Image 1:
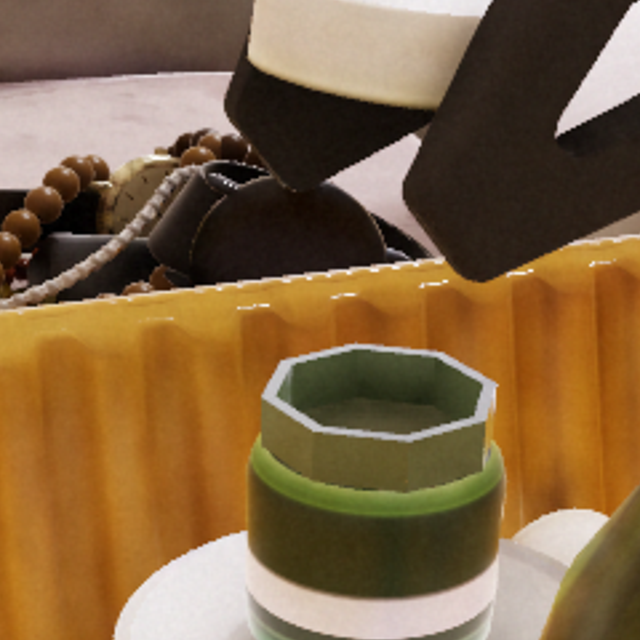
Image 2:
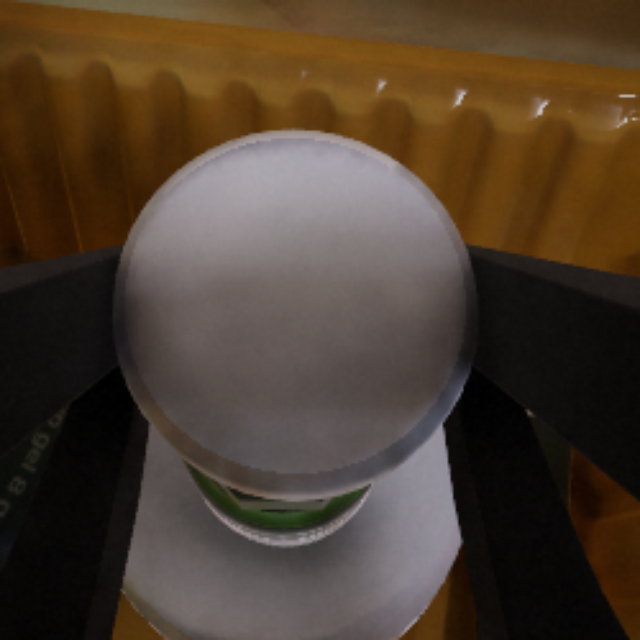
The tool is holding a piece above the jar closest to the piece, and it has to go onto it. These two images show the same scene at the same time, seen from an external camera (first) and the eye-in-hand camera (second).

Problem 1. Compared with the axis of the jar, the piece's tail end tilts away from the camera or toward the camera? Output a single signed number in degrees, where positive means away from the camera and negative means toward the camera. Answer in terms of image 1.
+4

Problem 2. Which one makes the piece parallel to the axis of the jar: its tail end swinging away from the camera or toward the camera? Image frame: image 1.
toward

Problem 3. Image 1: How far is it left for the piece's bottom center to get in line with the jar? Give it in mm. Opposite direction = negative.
+0.7

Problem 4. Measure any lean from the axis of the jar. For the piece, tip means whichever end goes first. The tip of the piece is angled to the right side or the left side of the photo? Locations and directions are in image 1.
It is angled to the left side.

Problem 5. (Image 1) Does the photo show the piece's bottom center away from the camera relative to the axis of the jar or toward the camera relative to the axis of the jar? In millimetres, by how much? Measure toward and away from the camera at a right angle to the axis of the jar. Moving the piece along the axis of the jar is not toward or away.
away, 2.9 mm

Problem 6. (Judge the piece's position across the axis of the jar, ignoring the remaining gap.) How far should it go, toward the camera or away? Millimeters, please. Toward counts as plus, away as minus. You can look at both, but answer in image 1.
+2.9 mm

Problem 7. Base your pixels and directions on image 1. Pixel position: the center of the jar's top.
[381, 388]

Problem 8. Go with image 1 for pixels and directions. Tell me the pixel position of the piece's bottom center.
[399, 79]

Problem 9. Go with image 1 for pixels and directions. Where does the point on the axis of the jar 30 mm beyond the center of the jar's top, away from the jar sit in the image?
[390, 126]

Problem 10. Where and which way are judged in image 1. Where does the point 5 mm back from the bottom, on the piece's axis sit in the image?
[405, 32]

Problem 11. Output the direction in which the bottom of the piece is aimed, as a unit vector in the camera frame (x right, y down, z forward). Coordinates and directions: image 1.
[-0.13, 0.93, 0.36]

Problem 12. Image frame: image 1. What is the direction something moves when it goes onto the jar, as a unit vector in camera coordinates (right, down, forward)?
[-0.04, 0.90, 0.43]

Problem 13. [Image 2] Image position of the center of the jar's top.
[281, 400]

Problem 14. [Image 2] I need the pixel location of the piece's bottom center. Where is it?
[293, 320]

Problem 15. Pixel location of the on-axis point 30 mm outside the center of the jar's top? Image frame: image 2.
[275, 313]

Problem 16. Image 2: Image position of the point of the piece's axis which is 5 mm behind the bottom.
[293, 305]

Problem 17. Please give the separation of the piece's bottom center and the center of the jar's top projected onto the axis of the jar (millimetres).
34.2 mm

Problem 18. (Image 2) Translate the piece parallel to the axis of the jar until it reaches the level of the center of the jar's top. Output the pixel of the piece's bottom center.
[296, 419]

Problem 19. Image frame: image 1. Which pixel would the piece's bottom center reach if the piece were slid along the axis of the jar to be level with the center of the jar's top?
[388, 378]

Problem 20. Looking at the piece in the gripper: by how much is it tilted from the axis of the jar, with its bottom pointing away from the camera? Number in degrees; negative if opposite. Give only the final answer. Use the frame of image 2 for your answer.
+7

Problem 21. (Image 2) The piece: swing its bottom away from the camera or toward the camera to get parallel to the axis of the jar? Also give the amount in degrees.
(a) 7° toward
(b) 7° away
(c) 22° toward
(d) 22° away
a

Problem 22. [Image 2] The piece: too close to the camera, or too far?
Too close

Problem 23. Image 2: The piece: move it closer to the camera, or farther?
Farther
